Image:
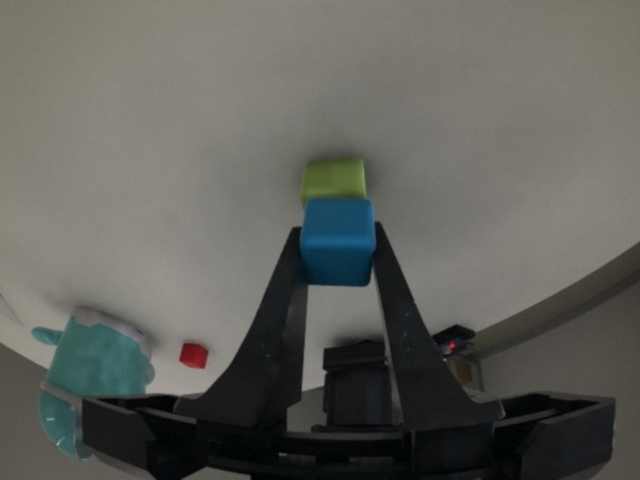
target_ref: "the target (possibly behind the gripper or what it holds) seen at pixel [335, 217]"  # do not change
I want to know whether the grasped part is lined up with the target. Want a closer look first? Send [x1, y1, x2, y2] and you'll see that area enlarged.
[260, 190, 400, 330]
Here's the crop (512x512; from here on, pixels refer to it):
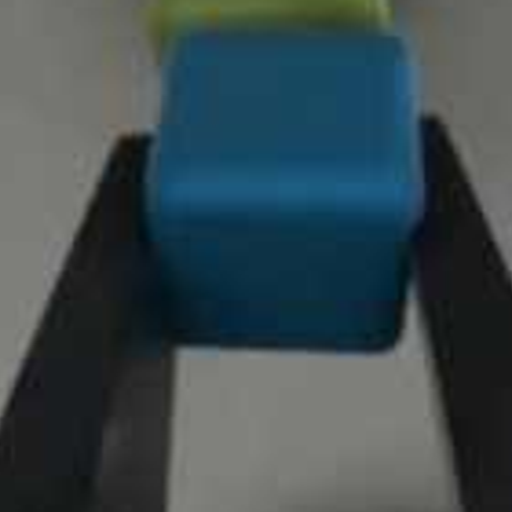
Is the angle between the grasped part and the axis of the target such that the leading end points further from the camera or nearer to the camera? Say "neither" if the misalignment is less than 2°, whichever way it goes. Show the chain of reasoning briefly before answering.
If it were straight, the grasped part would be seen about 46° from end-on
It's seen about 41° from end-on
Its tail end leans 46 - 41 = 5° nearer to the camera, so its leading end points further from the camera
=> Further
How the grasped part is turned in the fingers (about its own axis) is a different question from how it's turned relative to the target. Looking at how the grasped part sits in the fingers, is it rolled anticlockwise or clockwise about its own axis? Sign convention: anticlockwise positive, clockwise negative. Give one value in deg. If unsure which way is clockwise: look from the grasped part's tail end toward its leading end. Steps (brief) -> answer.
Across its leading end, its midline runs from x=179, y=107 to x=400, y=113
Square in the fingers, that would run from x=180, y=117 to x=401, y=102
So it's rolled about 7° clockwise
=> -7
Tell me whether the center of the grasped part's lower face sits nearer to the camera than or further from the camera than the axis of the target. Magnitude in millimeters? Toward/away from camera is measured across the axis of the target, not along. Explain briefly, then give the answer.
Leading end at x=289, y=110, target at x=274, y=99
Gap along the axis ≈ 1.2 mm
Pushed straight on, it lands at x=290, y=102
Its miss has a component of 2.4 px further from the camera
Scale that way ≈ 6.04 px/mm
Offset = 2.4 / 6.04 = 0.4 mm
=> Further, 0.4 mm
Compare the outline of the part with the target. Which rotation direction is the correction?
Counterclockwise
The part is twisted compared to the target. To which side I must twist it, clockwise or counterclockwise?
Counterclockwise
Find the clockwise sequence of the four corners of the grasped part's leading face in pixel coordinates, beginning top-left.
x=173, y=19, x=409, y=26, x=392, y=190, x=184, y=184
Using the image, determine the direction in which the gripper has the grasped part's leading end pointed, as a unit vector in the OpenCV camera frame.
[0.07, -0.70, 0.71]
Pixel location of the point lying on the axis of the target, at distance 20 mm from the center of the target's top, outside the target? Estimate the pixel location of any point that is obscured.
x=267, y=235
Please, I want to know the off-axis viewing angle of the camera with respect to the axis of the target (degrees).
45°
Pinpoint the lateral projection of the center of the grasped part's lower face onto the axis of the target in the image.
x=273, y=106
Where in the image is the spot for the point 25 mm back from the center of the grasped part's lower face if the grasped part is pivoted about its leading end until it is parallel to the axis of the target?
x=282, y=286
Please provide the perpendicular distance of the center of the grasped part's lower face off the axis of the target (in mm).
1.9 mm
